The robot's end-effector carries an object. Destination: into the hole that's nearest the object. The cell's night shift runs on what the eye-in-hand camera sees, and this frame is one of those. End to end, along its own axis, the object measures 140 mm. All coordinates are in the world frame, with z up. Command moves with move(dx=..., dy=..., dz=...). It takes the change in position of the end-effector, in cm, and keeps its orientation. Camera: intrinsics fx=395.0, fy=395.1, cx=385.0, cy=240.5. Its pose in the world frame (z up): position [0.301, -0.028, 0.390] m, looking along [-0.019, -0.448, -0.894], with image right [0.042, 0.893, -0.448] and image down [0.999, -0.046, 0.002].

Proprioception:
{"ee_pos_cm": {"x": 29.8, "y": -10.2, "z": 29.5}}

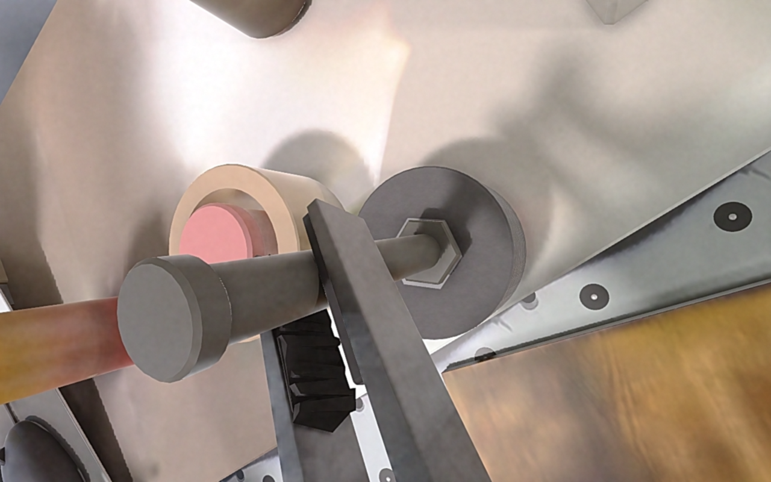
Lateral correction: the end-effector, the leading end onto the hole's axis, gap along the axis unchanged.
move(dx=0.1, dy=-0.5, dz=0.0)
